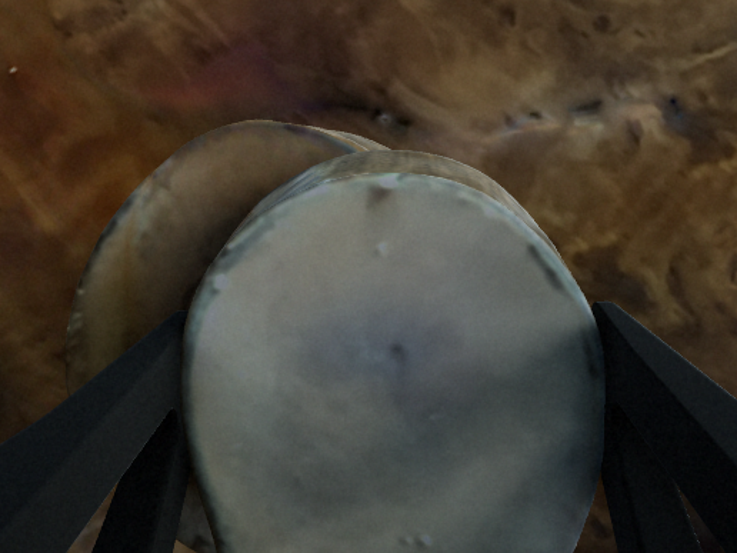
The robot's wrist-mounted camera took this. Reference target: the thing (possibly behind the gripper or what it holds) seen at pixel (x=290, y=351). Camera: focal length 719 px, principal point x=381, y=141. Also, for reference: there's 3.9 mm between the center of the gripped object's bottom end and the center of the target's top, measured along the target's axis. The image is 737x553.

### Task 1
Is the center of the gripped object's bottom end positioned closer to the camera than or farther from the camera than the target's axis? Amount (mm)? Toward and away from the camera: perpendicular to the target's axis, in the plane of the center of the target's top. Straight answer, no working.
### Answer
Farther, 2 mm
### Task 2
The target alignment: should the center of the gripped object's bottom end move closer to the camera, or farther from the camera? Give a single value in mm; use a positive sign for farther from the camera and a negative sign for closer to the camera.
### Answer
-2
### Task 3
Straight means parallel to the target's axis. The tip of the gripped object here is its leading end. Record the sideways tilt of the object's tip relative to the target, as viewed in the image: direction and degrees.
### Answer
Right, 5°
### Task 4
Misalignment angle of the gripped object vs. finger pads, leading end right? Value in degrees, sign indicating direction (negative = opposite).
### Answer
0
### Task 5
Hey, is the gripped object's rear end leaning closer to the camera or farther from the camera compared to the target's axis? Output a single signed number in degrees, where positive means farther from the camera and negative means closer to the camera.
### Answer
+2
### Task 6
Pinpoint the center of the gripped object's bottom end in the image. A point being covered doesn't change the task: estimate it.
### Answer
x=380, y=371
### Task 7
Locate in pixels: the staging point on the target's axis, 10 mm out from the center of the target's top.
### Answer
x=286, y=370
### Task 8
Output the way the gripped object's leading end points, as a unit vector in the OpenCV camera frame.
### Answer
[0.03, -0.04, 1.00]
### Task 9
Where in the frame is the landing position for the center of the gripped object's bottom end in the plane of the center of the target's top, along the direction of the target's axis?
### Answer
x=379, y=363
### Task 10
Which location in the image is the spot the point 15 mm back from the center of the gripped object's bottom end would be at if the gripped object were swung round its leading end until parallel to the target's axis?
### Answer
x=386, y=404
